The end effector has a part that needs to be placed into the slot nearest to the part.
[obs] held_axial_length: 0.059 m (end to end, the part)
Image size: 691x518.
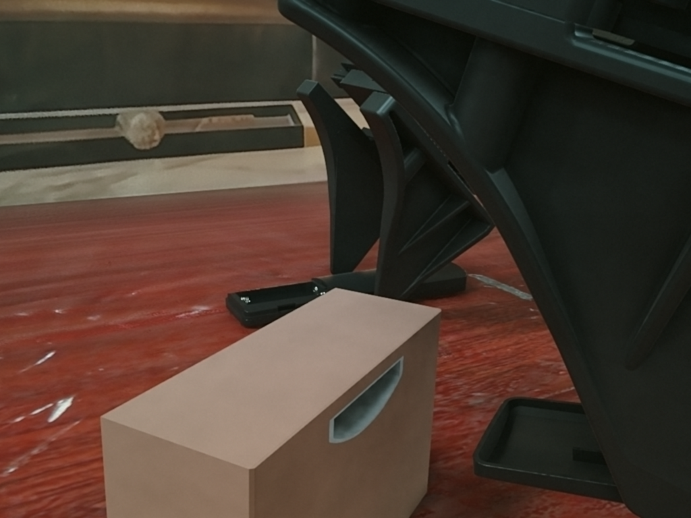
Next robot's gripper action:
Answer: Swing the part's tail end 7° down in the image and 2° away from the camera, pivoting on its leading end. Then push it straight in.
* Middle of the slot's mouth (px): (369, 405)
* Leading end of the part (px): (488, 439)
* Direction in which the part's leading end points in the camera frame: [-0.90, -0.03, 0.44]
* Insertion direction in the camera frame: [-0.89, -0.16, 0.44]
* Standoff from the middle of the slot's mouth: 31 mm
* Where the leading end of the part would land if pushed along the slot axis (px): (369, 406)
